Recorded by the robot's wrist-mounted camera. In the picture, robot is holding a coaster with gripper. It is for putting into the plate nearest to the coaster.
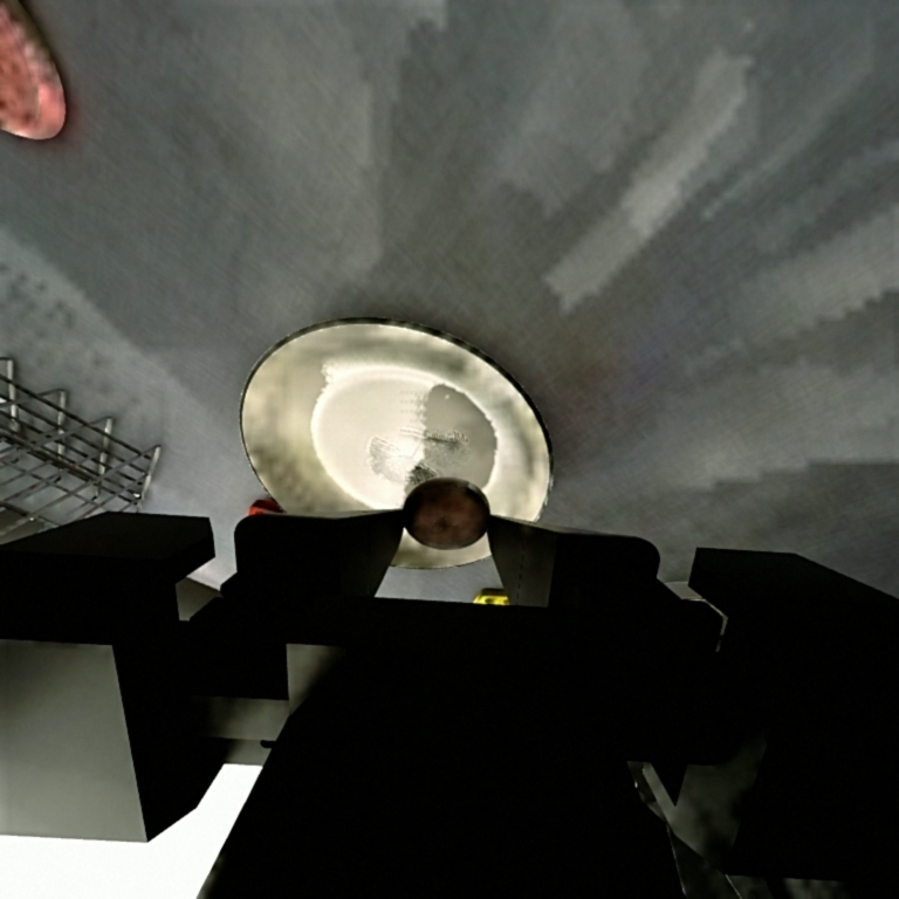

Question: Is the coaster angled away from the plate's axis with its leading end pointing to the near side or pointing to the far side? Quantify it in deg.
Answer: Far side, 8 degrees
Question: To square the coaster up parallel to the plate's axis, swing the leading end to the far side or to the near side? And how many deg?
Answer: Near side, 8 degrees
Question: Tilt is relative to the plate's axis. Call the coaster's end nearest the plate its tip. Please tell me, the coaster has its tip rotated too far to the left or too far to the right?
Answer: Too far to the left.
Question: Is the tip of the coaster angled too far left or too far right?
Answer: Too far left
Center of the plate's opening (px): (394, 483)
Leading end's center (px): (446, 510)
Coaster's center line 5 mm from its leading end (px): (446, 516)
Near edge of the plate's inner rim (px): (421, 330)
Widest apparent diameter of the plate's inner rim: 313 px
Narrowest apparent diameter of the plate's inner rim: 229 px
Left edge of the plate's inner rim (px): (245, 445)
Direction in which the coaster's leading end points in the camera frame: [0.02, -0.46, 0.89]
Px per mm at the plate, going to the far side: 1.2
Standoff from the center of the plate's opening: 14.2 mm
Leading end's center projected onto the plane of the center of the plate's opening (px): (449, 492)
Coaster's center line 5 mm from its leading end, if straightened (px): (445, 517)
